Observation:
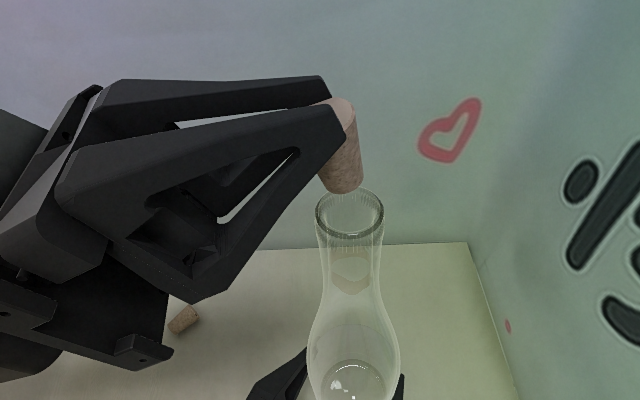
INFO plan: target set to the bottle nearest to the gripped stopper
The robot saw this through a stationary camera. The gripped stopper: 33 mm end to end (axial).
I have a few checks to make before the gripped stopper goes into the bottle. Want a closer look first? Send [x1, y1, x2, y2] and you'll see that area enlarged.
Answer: [260, 140, 400, 280]
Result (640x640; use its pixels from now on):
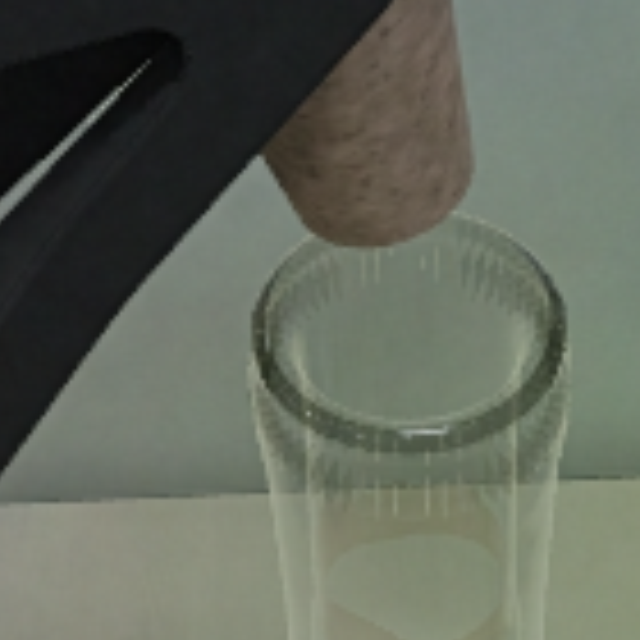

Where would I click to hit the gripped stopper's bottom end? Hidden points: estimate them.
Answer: (383, 181)

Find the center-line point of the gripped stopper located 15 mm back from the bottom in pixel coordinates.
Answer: (342, 65)

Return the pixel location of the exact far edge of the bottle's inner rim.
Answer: (403, 223)

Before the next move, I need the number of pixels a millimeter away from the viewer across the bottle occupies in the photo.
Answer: 8.8

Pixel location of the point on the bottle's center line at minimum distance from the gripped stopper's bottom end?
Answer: (406, 277)

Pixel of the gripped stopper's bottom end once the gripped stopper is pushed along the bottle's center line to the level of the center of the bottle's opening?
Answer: (385, 219)

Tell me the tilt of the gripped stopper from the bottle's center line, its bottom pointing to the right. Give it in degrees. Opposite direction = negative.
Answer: 11

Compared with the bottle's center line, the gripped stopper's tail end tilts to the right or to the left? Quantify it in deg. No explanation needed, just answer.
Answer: Left, 11°

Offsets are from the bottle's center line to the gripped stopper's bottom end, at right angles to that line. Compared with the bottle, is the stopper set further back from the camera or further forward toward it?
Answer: Further back
